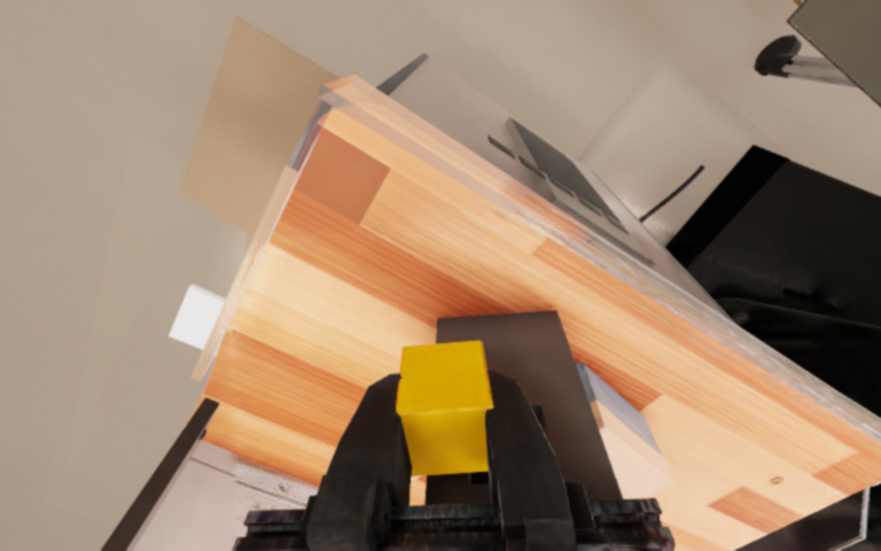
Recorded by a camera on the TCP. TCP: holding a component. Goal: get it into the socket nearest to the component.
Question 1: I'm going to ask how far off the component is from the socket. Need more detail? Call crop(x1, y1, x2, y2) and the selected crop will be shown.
crop(330, 251, 630, 551)
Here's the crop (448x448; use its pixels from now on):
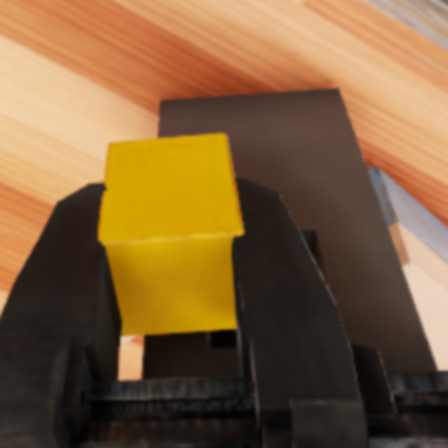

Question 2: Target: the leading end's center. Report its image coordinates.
[181, 274]

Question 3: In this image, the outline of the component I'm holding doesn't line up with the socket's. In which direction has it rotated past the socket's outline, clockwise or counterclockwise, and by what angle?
Counterclockwise, 2°.

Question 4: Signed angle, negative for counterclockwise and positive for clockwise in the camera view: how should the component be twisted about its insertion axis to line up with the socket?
2°

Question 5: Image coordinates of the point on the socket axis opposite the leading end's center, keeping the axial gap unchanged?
[266, 272]

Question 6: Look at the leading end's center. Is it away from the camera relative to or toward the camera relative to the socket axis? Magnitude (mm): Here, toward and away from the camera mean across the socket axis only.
away, 1.1 mm

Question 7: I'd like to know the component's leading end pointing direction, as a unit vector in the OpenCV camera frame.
[0.10, 0.86, 0.50]

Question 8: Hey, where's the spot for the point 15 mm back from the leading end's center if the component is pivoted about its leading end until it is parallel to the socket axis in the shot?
[174, 230]

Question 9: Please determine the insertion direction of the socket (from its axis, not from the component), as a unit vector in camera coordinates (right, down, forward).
[0.11, 0.85, 0.51]

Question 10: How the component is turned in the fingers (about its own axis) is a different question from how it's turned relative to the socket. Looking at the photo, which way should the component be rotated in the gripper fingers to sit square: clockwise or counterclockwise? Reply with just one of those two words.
clockwise

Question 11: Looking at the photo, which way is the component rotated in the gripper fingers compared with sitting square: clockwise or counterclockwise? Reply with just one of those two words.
counterclockwise

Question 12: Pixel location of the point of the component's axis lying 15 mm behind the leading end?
[175, 229]

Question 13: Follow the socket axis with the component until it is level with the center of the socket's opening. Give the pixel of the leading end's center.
[183, 286]

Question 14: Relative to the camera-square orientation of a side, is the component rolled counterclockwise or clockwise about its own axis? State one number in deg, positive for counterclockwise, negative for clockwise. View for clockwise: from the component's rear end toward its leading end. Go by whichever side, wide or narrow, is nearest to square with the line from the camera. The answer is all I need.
-5

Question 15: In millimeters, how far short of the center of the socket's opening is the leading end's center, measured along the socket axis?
4.2 mm

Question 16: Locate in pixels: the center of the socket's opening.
[266, 284]
